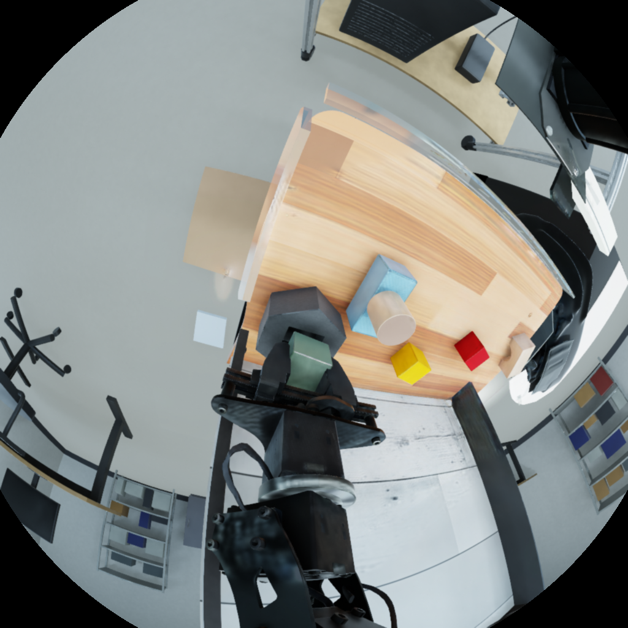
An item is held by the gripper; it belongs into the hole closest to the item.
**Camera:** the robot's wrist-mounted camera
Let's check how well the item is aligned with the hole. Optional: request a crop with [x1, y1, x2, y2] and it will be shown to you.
[240, 300, 350, 410]
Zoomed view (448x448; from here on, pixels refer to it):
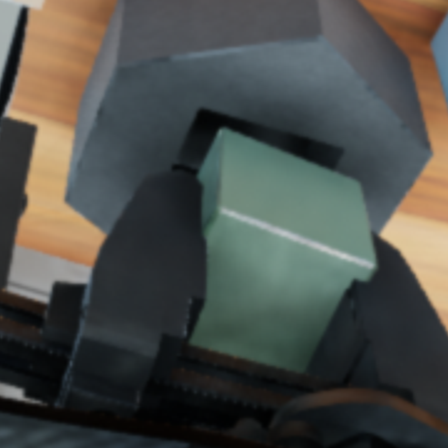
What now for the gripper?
Swing the item's tail end 13° away from the viewer, pivoting on its leading end. Twist it 3° anticlockwise, as seen from its tail end. Shift the item 0.24 cm to the left. Then slide it straight in.
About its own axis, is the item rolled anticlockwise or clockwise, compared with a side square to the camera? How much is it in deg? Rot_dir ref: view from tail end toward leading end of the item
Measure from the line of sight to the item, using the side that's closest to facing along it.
Clockwise, 26°
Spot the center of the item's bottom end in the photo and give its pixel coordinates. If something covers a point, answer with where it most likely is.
(259, 213)
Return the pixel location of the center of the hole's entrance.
(245, 182)
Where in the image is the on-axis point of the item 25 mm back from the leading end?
(262, 291)
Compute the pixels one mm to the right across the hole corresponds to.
5.0
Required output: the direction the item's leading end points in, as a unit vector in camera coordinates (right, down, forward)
[-0.05, -0.40, 0.91]
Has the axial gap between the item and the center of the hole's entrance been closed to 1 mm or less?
No
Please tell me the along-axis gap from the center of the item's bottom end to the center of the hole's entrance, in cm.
0.93 cm
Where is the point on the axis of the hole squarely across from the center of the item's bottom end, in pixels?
(247, 215)
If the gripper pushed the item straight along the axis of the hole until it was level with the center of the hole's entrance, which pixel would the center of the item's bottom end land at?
(257, 180)
